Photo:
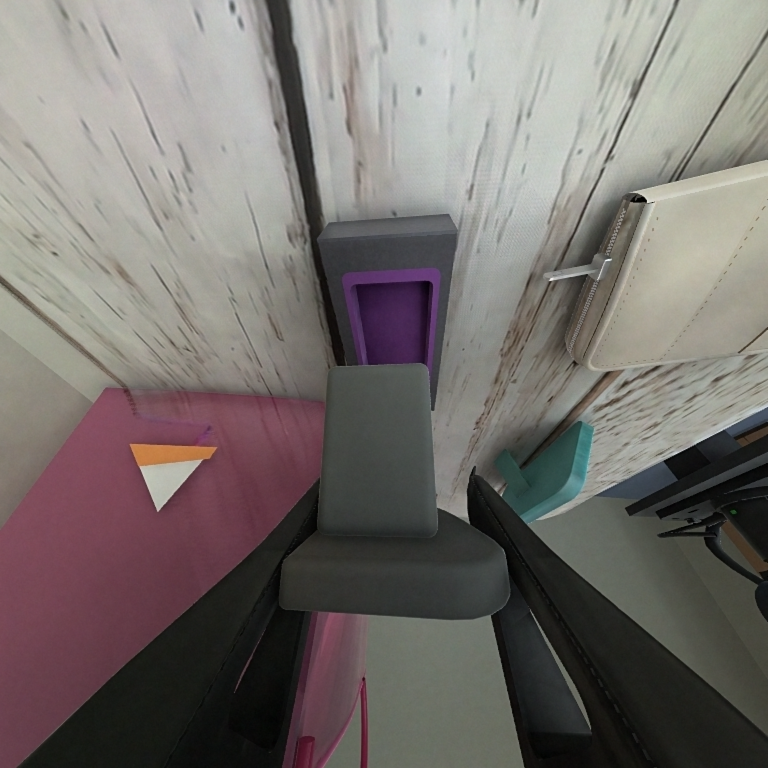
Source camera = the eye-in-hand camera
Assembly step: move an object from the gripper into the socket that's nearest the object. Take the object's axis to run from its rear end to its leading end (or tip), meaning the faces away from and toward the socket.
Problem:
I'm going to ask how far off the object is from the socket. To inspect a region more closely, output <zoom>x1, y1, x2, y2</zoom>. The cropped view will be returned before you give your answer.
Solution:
<zoom>170, 220, 580, 630</zoom>
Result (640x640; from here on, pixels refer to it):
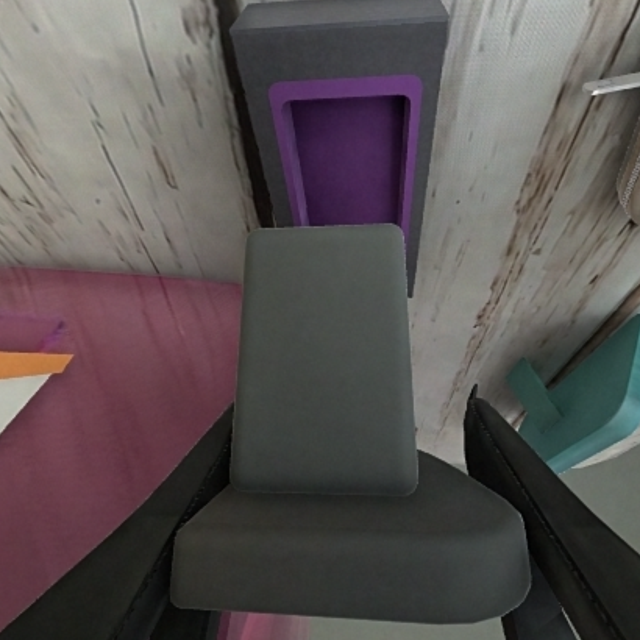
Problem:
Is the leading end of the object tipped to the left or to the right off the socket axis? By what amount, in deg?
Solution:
Left, 2.8°
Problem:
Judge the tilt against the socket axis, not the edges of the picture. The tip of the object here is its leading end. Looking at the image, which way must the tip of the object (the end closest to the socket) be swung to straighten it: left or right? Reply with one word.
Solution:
right
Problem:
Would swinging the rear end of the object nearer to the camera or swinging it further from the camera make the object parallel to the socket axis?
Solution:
Nearer
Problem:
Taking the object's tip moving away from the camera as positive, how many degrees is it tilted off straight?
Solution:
-26.5°
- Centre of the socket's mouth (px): (349, 198)
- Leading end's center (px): (336, 265)
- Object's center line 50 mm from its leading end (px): (337, 447)
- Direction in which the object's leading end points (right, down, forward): [0.00, -0.96, 0.29]
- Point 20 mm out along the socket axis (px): (348, 236)
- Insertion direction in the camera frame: [0.04, -0.73, 0.69]
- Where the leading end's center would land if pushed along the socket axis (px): (340, 198)
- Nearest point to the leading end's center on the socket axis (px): (348, 265)
